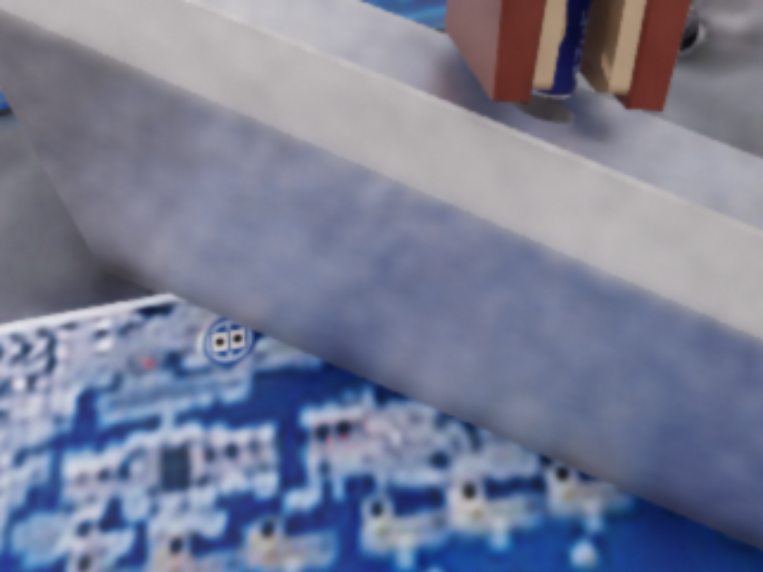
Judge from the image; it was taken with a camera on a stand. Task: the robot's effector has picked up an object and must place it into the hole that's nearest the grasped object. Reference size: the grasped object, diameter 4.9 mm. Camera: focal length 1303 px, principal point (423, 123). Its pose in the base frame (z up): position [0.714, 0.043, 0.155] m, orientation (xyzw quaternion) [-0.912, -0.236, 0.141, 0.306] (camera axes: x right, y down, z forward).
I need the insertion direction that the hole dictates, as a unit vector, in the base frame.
[-0.06, -0.58, -0.81]
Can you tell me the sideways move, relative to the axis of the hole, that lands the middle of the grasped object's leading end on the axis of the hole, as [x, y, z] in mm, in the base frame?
[-0.1, -0.2, 0.1]
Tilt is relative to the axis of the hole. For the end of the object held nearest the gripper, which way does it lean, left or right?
left
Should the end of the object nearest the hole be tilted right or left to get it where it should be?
left
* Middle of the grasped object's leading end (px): (550, 91)
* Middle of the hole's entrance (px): (542, 108)
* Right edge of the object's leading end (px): (575, 95)
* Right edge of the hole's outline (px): (574, 118)
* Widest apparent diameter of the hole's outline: 66 px
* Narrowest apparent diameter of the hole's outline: 22 px
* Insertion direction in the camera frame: [-0.26, 0.89, 0.37]
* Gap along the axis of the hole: 1.9 mm
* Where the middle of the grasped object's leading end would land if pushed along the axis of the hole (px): (544, 108)
